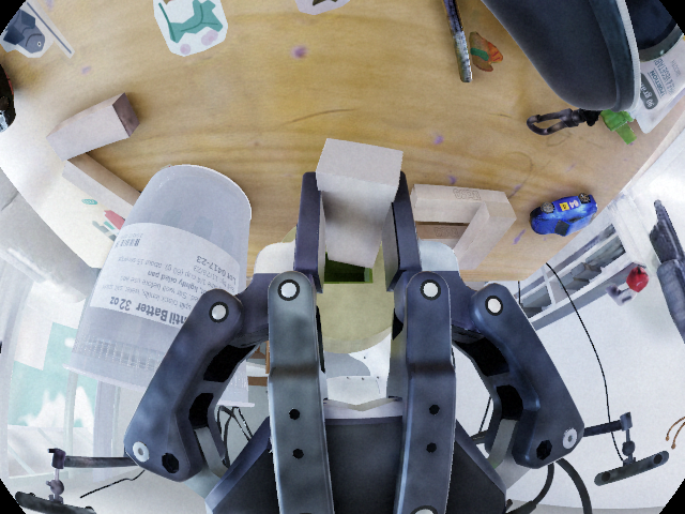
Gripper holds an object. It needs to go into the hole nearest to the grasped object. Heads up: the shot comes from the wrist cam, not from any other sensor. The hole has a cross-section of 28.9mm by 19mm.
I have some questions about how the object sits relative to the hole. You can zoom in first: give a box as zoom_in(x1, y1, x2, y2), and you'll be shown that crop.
zoom_in(240, 90, 460, 310)
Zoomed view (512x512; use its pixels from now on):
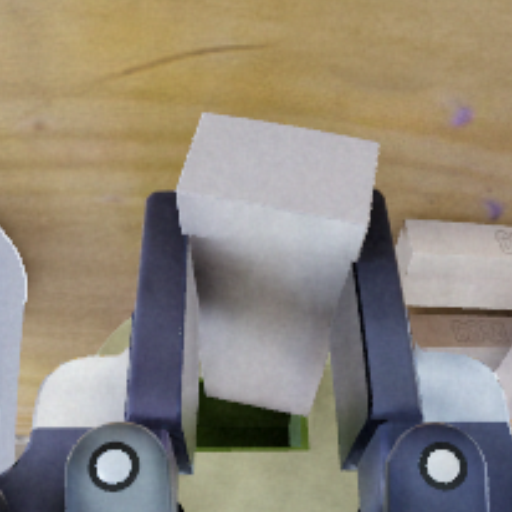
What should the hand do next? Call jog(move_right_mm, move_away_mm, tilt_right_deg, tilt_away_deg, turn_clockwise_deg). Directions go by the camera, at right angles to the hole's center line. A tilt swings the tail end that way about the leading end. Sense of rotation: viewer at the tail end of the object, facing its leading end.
jog(-4.1, 0.0, 1, 11, -13)
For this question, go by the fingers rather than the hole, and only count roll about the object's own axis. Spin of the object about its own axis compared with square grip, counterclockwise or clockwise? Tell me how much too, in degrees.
Clockwise, 13 degrees
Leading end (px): x=263, y=378
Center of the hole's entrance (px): x=243, y=413
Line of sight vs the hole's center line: 29 degrees
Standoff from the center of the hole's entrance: 18 mm
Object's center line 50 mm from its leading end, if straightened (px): x=278, y=222
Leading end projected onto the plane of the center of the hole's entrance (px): x=259, y=414
